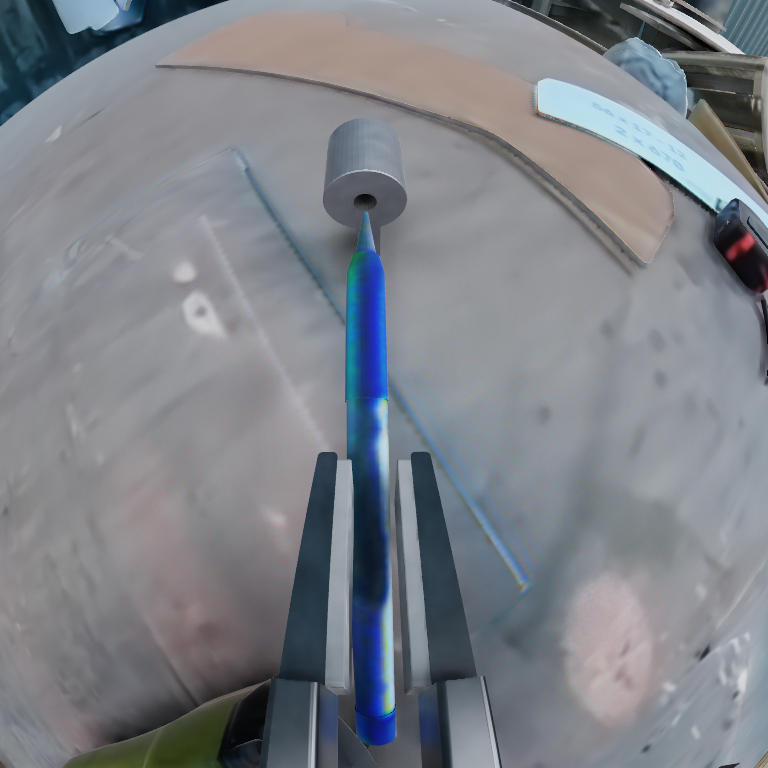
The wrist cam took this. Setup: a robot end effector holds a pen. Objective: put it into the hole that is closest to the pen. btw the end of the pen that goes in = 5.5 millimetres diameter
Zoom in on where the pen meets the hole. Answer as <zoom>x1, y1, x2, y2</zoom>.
<zoom>310, 130, 460, 280</zoom>
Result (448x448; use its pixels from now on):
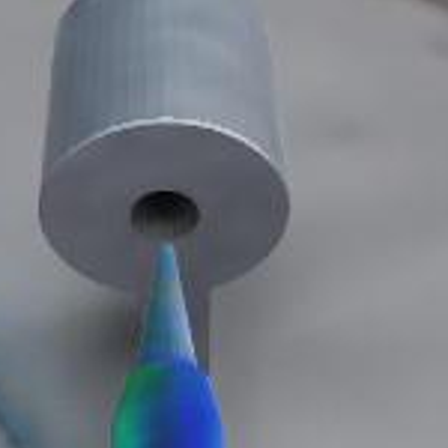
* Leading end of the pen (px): (166, 248)
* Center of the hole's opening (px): (164, 215)
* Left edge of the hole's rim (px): (129, 216)
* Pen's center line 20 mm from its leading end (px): (166, 396)
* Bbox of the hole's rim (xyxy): [129, 190, 199, 239]
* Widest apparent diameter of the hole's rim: 70 px
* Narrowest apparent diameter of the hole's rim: 48 px
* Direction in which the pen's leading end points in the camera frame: [-0.02, -0.97, 0.25]
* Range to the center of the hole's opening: 14.0 cm
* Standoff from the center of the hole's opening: 12.2 mm
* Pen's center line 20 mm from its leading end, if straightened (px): (169, 388)
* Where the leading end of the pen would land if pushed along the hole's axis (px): (165, 176)
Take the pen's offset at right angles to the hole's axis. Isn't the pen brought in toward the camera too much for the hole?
Yes
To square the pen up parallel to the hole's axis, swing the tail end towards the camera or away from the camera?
Towards
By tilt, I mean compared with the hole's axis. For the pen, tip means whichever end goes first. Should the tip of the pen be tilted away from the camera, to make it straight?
Yes
